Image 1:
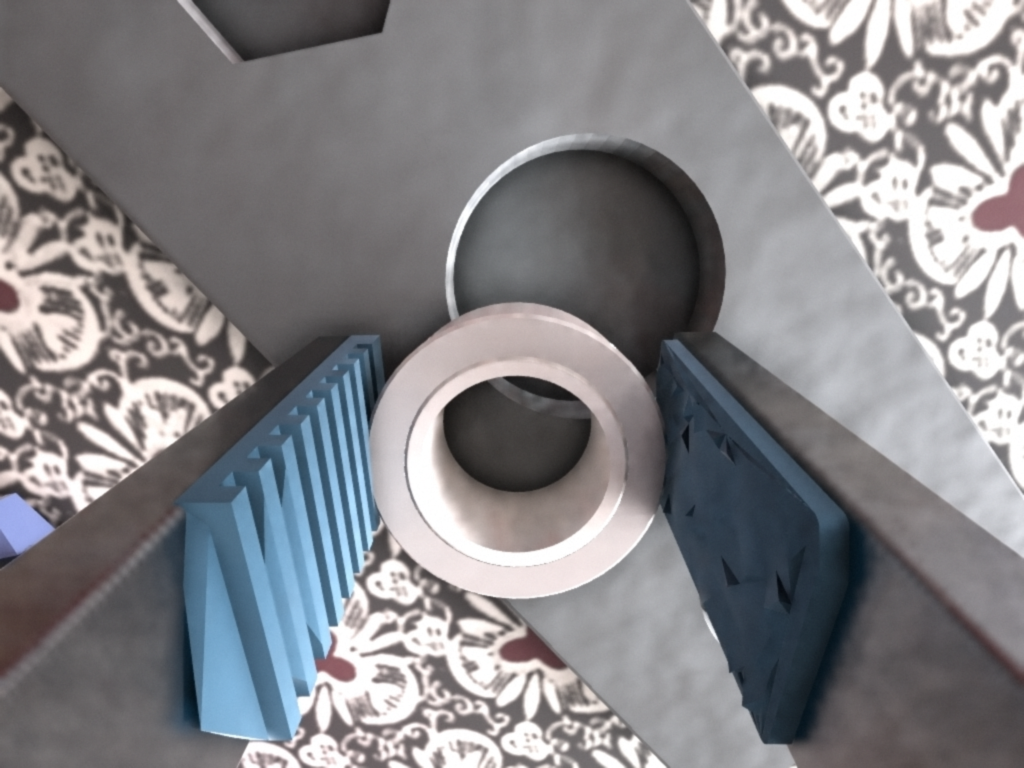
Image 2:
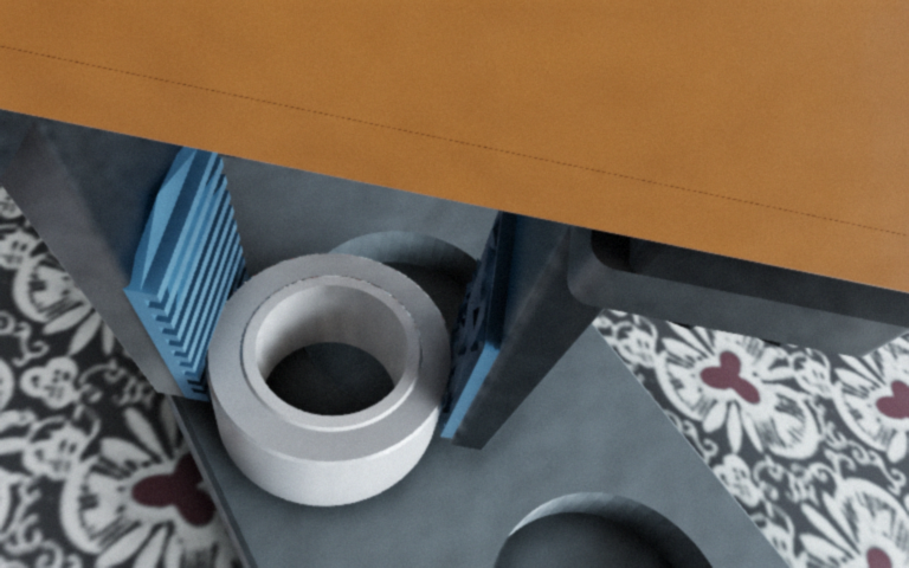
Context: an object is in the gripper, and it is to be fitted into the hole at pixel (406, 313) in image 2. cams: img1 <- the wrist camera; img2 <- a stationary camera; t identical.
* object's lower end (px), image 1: [517, 423]
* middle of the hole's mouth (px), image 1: [585, 284]
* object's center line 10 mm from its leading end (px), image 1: [516, 444]
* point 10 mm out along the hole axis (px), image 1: [595, 288]
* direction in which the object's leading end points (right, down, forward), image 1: [0.02, -0.23, 0.97]
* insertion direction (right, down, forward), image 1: [0.00, -0.23, 0.97]
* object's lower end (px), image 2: [330, 399]
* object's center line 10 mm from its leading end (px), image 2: [331, 372]
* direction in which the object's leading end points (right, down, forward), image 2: [-0.17, 0.58, 0.79]
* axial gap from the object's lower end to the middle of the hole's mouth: 1 mm
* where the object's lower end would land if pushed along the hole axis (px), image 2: [329, 400]
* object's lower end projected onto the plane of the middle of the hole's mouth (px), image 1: [517, 422]
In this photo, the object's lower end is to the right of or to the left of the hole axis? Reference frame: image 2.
left
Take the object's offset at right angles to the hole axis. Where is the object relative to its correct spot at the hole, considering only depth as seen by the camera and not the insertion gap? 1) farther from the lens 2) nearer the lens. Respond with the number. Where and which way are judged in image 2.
2
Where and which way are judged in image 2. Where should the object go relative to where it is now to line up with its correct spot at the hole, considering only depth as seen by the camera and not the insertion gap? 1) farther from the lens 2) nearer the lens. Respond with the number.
1
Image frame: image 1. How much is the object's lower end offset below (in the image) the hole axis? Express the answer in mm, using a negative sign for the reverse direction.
22
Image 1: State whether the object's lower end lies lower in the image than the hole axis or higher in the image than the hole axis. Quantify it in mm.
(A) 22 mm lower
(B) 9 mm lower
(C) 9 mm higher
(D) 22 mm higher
A
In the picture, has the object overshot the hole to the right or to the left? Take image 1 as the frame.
It has overshot to the left.
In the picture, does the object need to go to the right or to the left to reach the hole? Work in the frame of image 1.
It needs to go to the right.
